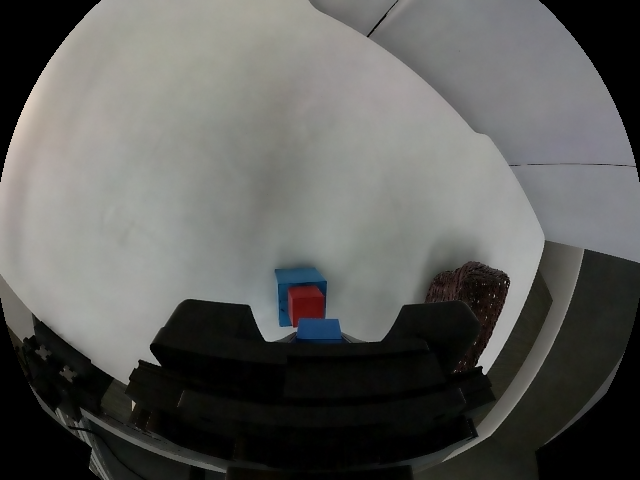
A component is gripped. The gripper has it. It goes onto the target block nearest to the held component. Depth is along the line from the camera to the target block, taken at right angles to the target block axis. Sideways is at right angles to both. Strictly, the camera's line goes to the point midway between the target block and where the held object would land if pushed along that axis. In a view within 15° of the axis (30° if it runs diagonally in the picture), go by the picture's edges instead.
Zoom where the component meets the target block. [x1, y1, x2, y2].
[270, 270, 370, 370]
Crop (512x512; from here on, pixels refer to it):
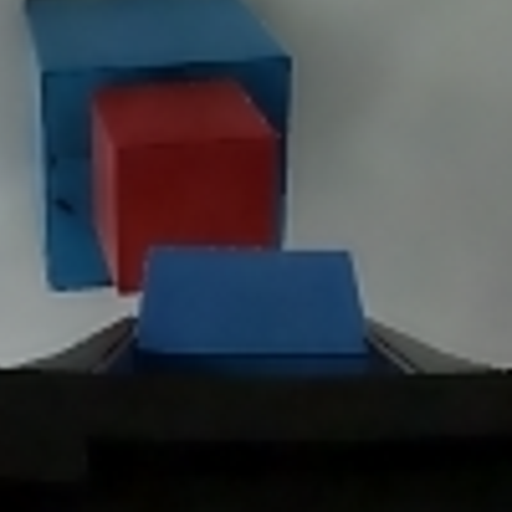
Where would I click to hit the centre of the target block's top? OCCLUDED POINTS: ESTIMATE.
(197, 218)
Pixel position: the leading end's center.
(246, 330)
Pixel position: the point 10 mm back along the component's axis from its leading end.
(246, 367)
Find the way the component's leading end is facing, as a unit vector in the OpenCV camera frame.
[-0.01, -0.13, 0.99]
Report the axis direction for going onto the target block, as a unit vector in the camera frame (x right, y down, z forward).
[-0.26, -0.16, 0.95]
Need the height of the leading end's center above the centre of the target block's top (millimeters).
33.7
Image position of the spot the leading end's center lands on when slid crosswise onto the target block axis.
(247, 319)
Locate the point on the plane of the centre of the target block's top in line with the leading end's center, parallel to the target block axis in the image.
(196, 228)
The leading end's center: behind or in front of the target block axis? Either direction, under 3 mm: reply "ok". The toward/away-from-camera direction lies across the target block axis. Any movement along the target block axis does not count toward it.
ok
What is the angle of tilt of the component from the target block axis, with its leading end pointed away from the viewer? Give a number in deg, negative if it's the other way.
7
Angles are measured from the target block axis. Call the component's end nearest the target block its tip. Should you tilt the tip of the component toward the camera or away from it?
toward
